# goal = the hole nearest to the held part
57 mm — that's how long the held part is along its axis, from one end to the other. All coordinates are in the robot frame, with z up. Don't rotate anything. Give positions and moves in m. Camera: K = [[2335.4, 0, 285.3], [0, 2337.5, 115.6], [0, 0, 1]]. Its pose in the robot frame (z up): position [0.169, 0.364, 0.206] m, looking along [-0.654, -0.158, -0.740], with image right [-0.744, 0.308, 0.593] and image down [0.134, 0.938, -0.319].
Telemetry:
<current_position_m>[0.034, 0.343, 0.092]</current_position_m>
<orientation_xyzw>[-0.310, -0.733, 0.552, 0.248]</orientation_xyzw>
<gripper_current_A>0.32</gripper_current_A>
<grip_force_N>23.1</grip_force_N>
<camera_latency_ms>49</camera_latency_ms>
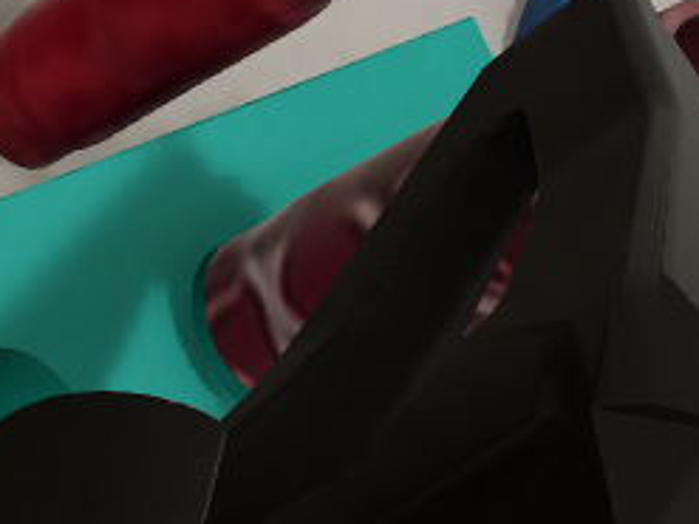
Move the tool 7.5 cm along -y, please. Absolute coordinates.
[0.034, 0.268, 0.092]
